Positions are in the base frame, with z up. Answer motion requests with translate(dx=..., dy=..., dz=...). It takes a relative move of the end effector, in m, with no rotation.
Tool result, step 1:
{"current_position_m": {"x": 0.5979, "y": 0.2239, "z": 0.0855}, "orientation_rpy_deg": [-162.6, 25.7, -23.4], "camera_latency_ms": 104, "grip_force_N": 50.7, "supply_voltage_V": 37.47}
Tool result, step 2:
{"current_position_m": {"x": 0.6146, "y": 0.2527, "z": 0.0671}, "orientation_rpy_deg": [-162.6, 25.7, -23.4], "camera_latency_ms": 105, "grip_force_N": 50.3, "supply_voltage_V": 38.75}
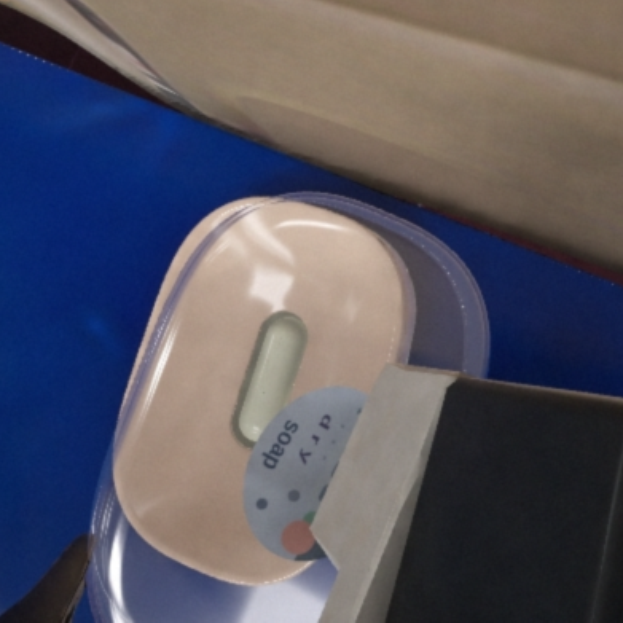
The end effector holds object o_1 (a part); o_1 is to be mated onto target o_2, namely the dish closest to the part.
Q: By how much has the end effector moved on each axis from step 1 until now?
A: {"x": 0.0167, "y": 0.0288, "z": -0.0184}
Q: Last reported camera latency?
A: 105 ms
